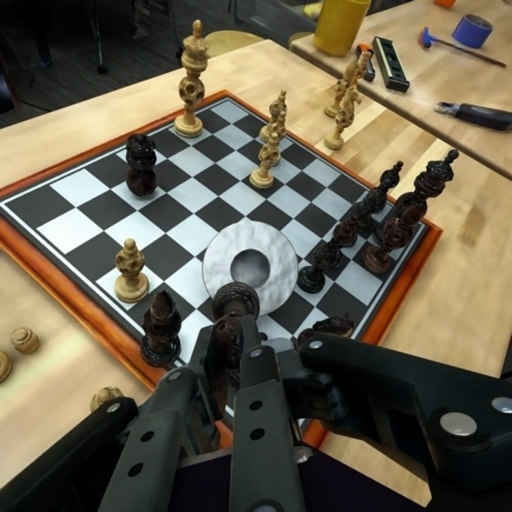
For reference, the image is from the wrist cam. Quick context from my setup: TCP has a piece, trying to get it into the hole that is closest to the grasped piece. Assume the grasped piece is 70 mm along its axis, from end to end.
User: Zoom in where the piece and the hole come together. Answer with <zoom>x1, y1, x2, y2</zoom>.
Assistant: <zoom>170, 200, 350, 380</zoom>
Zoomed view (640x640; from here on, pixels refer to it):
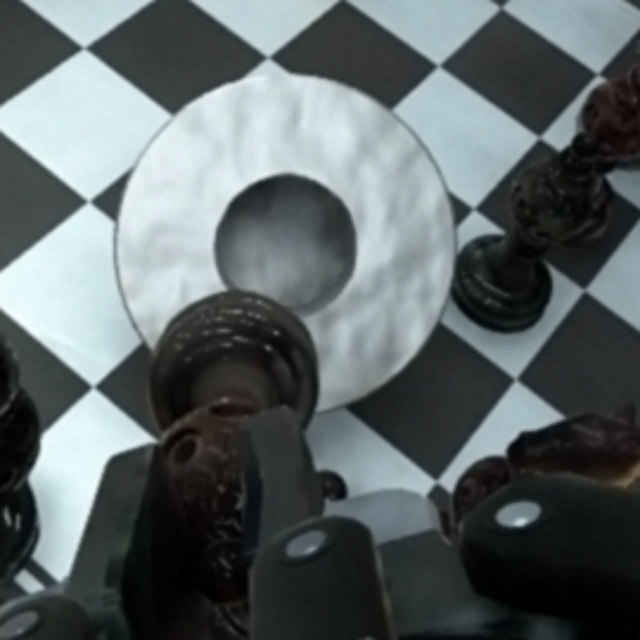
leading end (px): (235, 371)
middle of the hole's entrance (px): (286, 246)
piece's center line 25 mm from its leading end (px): (234, 430)
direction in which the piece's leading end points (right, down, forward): [-0.05, -0.21, 0.98]
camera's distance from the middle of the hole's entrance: 26.4 cm
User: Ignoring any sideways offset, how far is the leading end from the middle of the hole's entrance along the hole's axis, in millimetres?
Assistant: Unclear from nearly end-on: probably 53 to 81 mm. A look from the side would settle it.
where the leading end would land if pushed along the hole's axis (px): (240, 325)
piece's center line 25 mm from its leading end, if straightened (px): (231, 400)
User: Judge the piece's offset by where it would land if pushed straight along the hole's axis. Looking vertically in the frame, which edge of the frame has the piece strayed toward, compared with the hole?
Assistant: The bottom edge
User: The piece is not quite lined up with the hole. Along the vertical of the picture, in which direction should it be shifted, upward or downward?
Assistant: Upward
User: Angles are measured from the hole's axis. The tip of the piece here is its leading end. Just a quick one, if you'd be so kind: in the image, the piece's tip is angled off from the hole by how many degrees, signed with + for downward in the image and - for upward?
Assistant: -11°
